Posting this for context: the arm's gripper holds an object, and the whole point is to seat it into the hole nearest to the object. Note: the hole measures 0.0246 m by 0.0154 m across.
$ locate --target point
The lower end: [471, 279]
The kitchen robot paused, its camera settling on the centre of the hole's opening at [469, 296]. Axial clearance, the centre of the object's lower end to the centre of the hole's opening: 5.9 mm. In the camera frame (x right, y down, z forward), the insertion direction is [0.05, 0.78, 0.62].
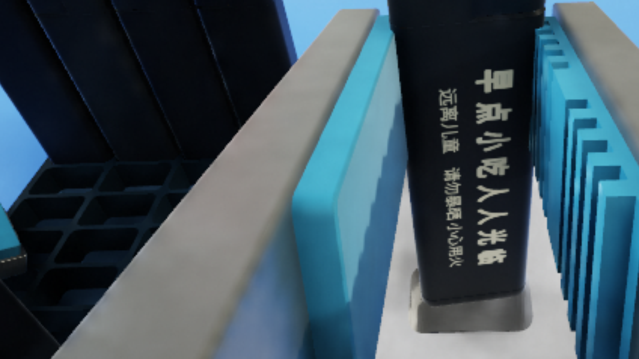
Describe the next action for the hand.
Roll the object 7° clockwise, as seen from its tail end. Then push it straight in.
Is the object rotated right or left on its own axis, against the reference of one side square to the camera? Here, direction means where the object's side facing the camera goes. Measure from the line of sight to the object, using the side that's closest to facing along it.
Right
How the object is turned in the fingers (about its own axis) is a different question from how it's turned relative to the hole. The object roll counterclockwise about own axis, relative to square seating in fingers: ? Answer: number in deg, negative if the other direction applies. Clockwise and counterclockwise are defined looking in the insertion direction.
7
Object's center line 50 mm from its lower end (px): [466, 73]
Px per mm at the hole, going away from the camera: 4.4
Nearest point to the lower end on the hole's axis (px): [469, 279]
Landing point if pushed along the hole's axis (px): [471, 296]
